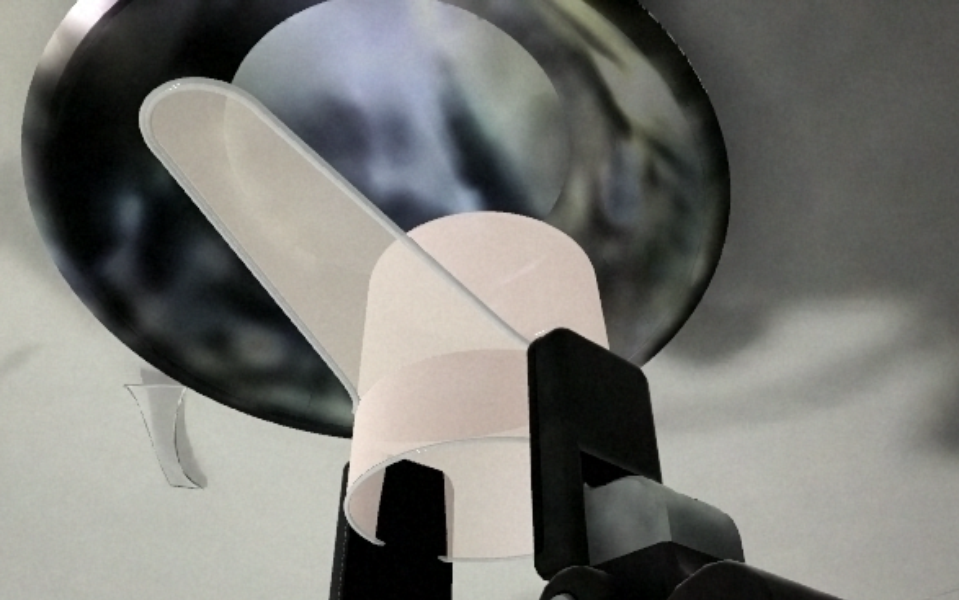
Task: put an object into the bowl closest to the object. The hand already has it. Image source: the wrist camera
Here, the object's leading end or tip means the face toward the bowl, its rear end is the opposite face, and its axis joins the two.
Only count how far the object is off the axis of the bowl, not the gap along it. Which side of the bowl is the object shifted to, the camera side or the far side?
The far side, 4 mm.

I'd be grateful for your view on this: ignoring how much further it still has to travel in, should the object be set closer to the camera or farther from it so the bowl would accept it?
closer

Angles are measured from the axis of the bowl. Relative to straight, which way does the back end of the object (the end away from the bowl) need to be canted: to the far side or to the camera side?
Camera side

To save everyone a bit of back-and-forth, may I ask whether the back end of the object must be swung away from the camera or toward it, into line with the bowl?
Toward

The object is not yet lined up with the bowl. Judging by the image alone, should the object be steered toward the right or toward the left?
Toward the left

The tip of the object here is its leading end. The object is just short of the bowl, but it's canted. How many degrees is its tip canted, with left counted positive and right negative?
+1.9°
